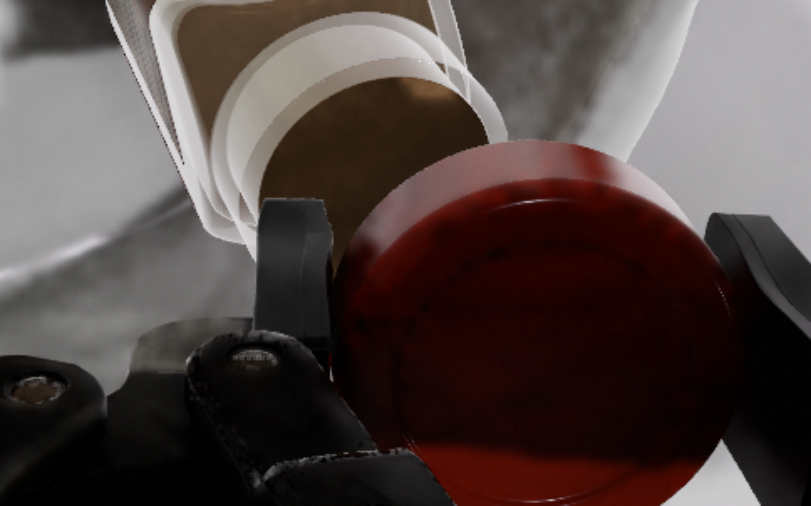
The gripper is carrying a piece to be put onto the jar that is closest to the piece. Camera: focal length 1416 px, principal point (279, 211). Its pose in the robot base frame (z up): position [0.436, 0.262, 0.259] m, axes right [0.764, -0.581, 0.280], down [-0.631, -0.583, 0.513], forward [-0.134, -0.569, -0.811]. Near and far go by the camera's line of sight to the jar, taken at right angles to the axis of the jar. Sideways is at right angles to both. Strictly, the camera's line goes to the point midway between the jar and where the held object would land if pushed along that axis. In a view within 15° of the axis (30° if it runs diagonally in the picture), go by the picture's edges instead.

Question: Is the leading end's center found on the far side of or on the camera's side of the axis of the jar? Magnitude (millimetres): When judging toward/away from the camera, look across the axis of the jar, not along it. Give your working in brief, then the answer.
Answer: Leading end at (518, 320), jar at (377, 187)
Gap along the axis ≈ 32.2 mm
Pushed straight on, it lands at (418, 182)
Its miss has a component of 18.9 px away from the camera
Scale that way ≈ 5.94 px/mm
Offset = 18.9 / 5.94 = 3.2 mm
=> far side, 3.2 mm

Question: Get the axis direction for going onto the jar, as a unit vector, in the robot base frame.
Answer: [0.00, 0.00, -1.00]

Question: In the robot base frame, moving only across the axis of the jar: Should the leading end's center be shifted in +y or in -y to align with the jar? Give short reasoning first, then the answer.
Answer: Move right ≈ -4.8 mm, along [1.00, -0.10, 0.00]
Move away from the camera ≈ -3.2 mm, along [-0.10, -1.00, 0.00]
y: -4.8 × -0.1 + -3.2 × -1.0 = 3.7 mm
=> +y

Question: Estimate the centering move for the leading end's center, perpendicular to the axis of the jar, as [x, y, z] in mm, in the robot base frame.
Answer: [-4.5, 3.6, 0.0]

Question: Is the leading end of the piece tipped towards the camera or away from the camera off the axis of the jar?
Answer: away

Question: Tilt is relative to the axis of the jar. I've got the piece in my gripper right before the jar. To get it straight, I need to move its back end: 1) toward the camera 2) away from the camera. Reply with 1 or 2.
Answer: 2

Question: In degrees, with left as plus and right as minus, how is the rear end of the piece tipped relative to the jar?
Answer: +6°

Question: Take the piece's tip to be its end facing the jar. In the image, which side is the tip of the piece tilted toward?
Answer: Right

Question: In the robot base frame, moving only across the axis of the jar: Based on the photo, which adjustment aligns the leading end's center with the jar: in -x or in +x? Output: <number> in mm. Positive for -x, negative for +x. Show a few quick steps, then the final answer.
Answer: Move right ≈ -4.8 mm, along [1.00, -0.10, 0.00]
Move away from the camera ≈ -3.2 mm, along [-0.10, -1.00, 0.00]
x: -4.8 × 1.0 + -3.2 × -0.1 = -4.5 mm
=> 4.5
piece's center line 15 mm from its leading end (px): (541, 377)
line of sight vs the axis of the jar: 37°
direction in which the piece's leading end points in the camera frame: [-0.01, -0.34, 0.94]
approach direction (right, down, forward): [-0.28, -0.51, 0.81]
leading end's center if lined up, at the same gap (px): (472, 327)
